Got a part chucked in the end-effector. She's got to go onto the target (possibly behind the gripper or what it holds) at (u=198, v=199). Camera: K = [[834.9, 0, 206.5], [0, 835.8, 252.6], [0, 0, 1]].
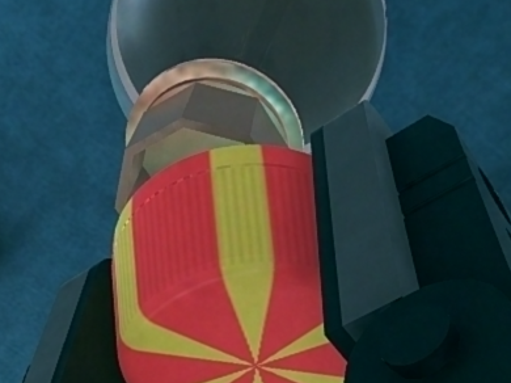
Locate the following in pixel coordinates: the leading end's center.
[244, 248]

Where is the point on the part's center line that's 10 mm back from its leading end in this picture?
[250, 309]

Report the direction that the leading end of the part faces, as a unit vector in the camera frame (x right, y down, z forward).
[-0.04, -0.70, 0.72]

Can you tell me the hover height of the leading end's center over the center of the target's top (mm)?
23.4

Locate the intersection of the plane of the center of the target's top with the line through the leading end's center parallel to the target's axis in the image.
[259, 165]

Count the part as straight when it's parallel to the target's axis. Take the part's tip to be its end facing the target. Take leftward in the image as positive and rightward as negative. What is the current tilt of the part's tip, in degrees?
11.9°

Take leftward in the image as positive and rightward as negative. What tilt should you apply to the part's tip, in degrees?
-11.9°

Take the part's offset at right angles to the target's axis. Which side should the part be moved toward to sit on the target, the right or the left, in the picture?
left

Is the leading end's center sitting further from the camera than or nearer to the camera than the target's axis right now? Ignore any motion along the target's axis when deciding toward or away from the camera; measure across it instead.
nearer

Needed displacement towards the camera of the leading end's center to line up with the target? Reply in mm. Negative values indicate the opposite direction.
-7.9

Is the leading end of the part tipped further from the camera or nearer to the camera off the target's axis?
nearer
